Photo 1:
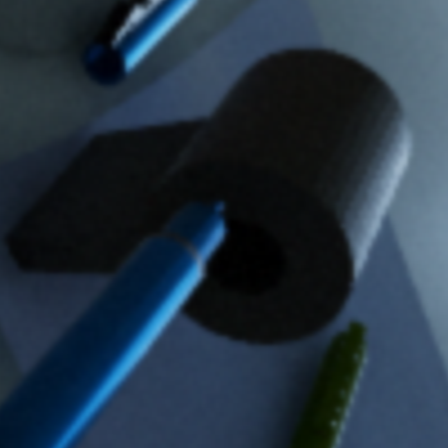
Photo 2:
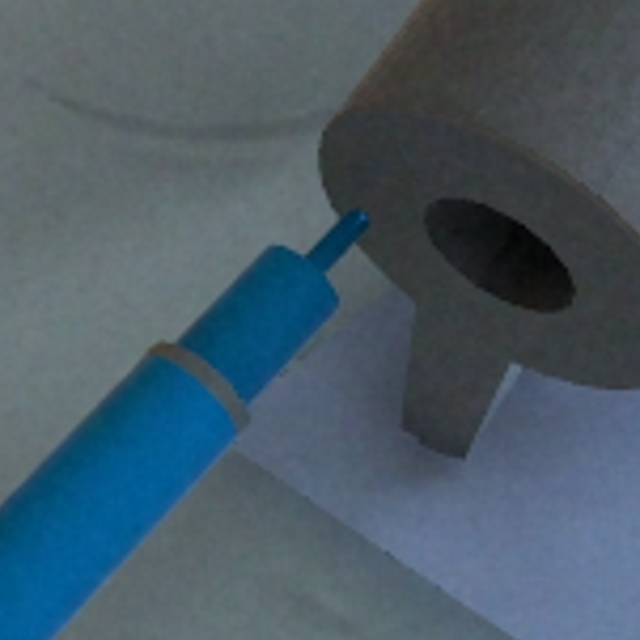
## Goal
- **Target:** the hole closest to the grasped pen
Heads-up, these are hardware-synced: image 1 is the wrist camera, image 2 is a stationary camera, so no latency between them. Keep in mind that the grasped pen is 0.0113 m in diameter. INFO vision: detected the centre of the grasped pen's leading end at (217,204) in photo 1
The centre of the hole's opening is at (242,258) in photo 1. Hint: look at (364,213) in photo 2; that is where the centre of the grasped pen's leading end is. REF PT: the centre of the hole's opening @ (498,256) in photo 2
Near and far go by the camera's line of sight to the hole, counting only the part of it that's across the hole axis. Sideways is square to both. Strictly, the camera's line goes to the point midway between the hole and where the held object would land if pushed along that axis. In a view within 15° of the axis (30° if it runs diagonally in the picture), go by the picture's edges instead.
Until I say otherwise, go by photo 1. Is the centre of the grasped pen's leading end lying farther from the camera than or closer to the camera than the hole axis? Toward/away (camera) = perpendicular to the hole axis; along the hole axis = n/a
Closer

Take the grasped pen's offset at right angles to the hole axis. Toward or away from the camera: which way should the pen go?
Away from the camera

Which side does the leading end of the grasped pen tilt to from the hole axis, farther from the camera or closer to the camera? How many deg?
Farther, 6 degrees

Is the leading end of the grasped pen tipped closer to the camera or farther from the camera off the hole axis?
Farther

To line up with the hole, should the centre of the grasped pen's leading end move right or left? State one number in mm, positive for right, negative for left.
9

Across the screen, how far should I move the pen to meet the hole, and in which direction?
9 mm to the right
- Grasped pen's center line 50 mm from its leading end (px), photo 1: (100,349)
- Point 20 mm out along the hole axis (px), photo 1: (205,321)
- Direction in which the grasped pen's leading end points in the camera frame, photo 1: [0.44, -0.47, 0.76]
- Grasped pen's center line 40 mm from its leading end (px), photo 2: (70,525)
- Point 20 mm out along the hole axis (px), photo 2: (387,422)
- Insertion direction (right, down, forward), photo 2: [0.44, -0.70, 0.55]
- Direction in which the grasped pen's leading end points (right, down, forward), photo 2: [0.53, -0.63, 0.57]
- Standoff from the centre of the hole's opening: 3 mm
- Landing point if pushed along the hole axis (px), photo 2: (380,190)
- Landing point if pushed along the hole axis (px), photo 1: (222,196)
